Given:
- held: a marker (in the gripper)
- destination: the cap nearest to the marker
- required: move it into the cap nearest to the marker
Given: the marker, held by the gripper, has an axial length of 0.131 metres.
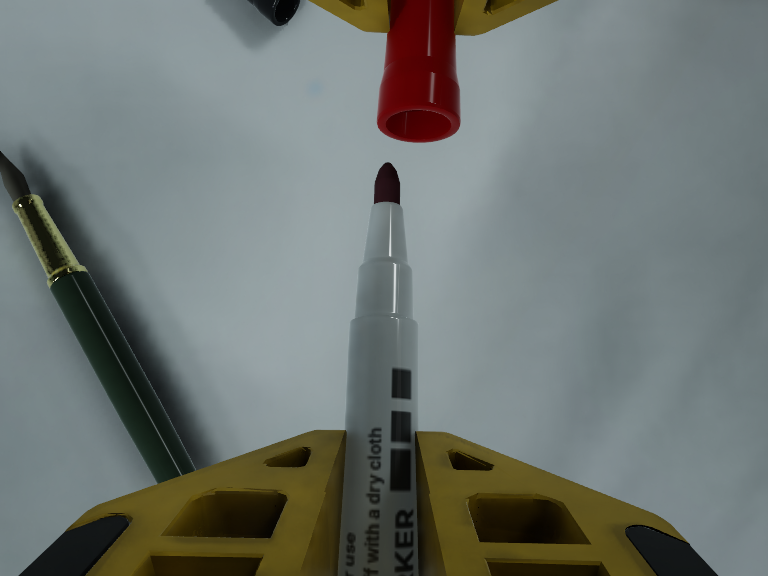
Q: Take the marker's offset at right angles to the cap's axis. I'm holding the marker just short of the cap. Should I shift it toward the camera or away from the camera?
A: I should shift it toward the camera.
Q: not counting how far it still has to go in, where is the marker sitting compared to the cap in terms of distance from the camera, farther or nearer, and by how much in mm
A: farther, 8 mm
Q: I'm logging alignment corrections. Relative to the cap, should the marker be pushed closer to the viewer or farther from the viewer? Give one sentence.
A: It should be pushed closer to the viewer.
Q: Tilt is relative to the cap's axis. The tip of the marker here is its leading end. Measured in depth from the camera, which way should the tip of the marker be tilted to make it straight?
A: Toward the camera
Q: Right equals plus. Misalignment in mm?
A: -5 mm
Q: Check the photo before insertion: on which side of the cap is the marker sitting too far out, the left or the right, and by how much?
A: The left, 5 mm
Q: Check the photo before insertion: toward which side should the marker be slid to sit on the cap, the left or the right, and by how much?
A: The right, 5 mm
